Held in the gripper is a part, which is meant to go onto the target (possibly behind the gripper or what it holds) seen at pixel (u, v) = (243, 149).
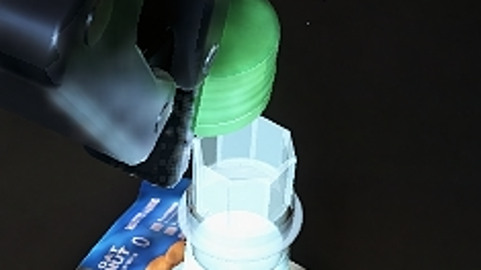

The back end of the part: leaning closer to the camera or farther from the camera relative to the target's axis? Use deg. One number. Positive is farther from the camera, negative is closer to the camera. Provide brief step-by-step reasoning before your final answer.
If it were straight, the part would be seen about 48° from end-on
It's seen about 40° from end-on
Its back end leans 48 - 40 = 8° closer to the camera, so its lower end points farther from the camera
Final answer: -8
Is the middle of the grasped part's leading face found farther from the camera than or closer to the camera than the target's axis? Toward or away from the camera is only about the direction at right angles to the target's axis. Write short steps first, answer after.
Lower end at (205, 84), target at (243, 149)
Gap along the axis ≈ 9.4 mm
Pushed straight on, it lands at (204, 119)
Its miss has a component of 29.4 px farther from the camera
Scale that way ≈ 3.46 px/mm
Offset = 29.4 / 3.46 = 8.5 mm
Final answer: Farther
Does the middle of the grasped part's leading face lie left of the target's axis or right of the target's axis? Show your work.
Lower end at (205, 84), target at (243, 149)
Gap along the axis ≈ 9.4 mm
Pushed straight on, it lands at (204, 119)
Its miss has a component of 40.5 px left
Scale that way ≈ 5.0 px/mm
Offset = 40.5 / 5.0 = 8.1 mm
Final answer: Left
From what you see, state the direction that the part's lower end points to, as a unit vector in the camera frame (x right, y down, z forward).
[0.10, 0.50, 0.86]
